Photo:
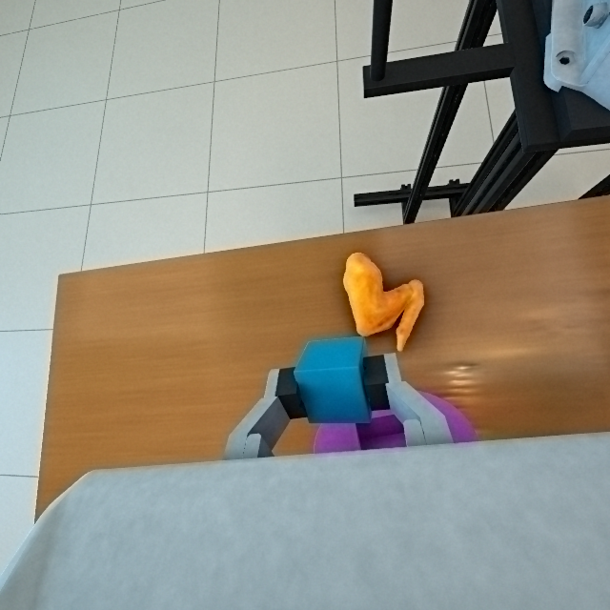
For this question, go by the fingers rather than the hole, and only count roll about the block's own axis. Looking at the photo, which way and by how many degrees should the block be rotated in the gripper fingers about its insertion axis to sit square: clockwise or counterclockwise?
counterclockwise, 7°
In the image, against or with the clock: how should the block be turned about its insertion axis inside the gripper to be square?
against the clock
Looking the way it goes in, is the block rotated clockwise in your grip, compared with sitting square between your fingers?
Yes
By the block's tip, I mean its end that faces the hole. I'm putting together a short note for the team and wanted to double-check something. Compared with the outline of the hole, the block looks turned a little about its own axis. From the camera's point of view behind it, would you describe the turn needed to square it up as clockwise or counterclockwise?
Counterclockwise
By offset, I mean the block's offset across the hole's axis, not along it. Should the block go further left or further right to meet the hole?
right
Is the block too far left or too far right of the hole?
left
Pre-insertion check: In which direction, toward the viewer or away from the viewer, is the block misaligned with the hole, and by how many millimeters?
Toward the viewer, 2 mm
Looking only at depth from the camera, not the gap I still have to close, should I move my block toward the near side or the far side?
Toward the far side.
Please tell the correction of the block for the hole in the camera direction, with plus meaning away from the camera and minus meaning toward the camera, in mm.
+2 mm
